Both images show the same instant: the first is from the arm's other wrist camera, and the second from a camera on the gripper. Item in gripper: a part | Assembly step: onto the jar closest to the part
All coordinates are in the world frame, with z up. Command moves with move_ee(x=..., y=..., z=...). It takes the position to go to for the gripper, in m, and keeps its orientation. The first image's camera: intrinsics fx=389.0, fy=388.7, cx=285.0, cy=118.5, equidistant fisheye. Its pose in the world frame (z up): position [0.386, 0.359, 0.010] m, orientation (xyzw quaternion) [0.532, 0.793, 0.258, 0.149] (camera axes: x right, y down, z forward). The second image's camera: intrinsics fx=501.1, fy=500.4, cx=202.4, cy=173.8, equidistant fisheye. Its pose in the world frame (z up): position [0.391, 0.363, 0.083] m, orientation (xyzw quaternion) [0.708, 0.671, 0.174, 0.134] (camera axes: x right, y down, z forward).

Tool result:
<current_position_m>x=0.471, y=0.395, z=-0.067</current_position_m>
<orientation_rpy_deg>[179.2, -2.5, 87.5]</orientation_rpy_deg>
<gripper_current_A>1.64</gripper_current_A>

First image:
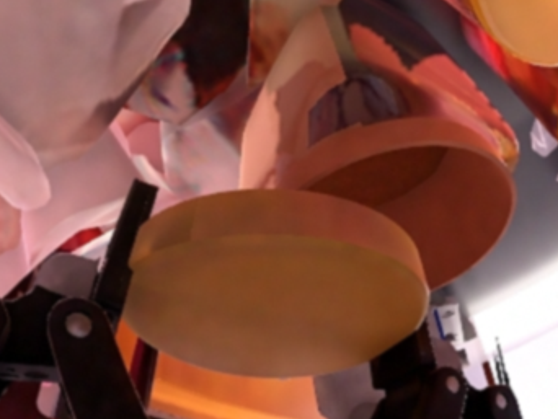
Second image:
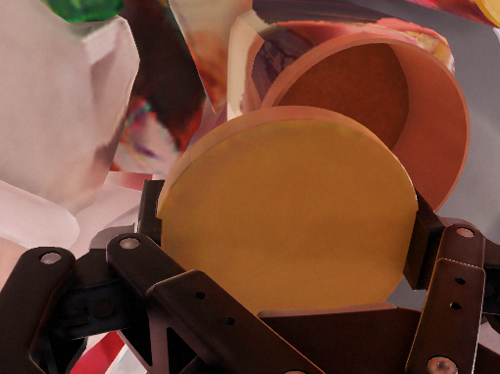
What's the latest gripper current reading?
1.64 A

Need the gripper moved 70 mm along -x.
move_ee(x=0.401, y=0.395, z=-0.067)

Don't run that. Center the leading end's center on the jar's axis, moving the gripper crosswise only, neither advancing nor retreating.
move_ee(x=0.452, y=0.425, z=-0.067)
